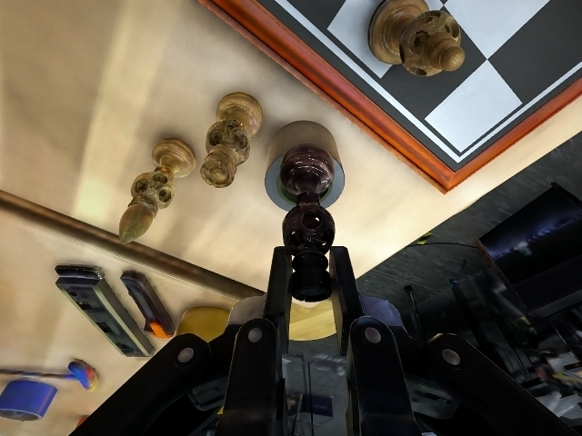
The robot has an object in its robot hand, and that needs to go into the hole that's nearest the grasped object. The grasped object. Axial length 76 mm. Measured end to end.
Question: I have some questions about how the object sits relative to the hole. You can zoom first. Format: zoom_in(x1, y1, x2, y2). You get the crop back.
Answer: zoom_in(150, 10, 490, 350)
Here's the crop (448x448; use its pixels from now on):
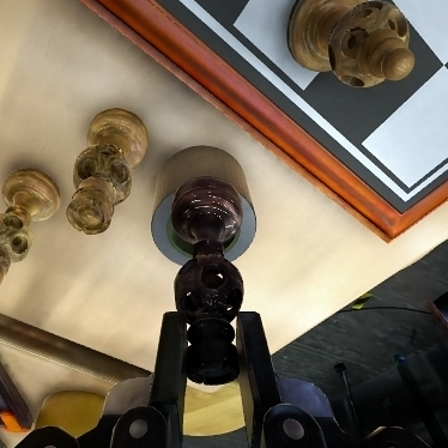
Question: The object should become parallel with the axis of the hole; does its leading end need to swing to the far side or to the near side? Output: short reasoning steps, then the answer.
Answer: If it were straight, the object would be seen about 31° from end-on
It's seen about 40° from end-on
Its back end leans 40 - 31 = 9° to the far side, so its leading end points to the near side
=> far side
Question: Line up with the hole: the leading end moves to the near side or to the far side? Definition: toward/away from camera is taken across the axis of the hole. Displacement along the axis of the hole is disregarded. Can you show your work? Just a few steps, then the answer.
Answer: Leading end at (206, 205), hole at (203, 230)
Gap along the axis ≈ 11.1 mm
Pushed straight in, it lands at (205, 192)
Its miss has a component of 37.8 px to the near side
Scale that way ≈ 1.81 px/mm
Offset = 37.8 / 1.81 = 20.9 mm
=> far side
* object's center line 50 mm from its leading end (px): (210, 301)
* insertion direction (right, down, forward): [0.00, -0.67, 0.74]
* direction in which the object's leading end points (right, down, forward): [0.01, -0.78, 0.63]
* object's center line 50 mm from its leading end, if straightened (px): (213, 286)
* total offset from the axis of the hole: 21.0 mm
